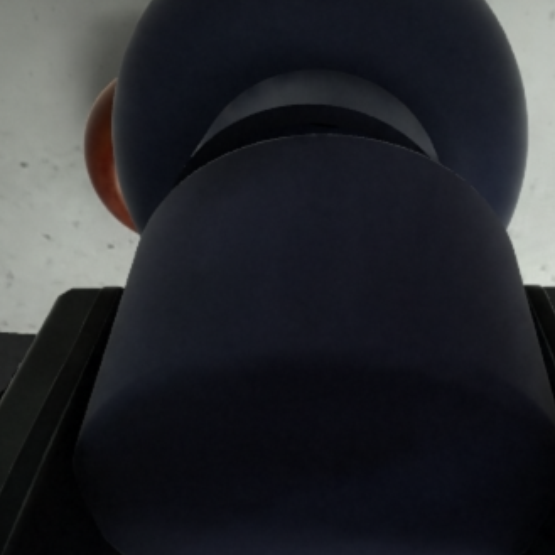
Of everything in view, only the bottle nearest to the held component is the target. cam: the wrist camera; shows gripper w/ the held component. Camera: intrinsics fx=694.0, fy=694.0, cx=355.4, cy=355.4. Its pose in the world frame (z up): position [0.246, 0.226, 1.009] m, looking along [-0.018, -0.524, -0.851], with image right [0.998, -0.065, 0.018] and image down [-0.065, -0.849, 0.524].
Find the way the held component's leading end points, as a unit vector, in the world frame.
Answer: [0.02, 0.27, -0.96]

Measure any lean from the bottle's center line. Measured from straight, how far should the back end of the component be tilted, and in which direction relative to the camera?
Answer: 16°, toward the camera

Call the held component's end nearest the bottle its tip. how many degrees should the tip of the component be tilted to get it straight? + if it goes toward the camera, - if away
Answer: -16°

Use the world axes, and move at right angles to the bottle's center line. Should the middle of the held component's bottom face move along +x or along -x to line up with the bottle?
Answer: -x

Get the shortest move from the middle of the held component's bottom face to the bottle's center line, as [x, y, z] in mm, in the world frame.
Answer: [-1.6, 1.8, 0.0]

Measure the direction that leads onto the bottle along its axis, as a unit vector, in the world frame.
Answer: [0.00, 0.00, -1.00]

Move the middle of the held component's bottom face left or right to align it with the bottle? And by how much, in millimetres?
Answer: 1.9 mm left

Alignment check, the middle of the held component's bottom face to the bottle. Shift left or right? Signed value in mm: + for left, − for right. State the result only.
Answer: 1.9

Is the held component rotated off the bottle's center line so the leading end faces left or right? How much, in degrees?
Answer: 1° left

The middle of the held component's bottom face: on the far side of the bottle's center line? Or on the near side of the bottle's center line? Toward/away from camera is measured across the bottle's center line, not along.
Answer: far side

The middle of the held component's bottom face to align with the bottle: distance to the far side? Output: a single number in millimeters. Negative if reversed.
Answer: -1.6

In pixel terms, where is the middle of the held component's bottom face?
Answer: (327, 299)

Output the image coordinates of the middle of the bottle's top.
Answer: (314, 261)

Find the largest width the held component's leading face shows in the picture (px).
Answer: 380

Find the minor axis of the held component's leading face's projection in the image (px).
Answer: 283

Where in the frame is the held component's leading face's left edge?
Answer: (137, 290)

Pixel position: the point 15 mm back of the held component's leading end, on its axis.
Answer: (326, 403)

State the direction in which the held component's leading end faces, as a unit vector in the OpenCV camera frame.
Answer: [-0.02, -0.74, 0.67]

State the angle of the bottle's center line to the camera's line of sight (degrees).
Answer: 24

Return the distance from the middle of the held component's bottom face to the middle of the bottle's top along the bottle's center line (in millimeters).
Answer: 6.8

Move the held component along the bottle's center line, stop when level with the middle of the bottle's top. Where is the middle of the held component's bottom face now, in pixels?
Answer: (328, 274)

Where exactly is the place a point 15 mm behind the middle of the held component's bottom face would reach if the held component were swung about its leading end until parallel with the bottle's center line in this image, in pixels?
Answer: (325, 371)

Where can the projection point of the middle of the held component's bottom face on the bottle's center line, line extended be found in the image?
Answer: (312, 285)
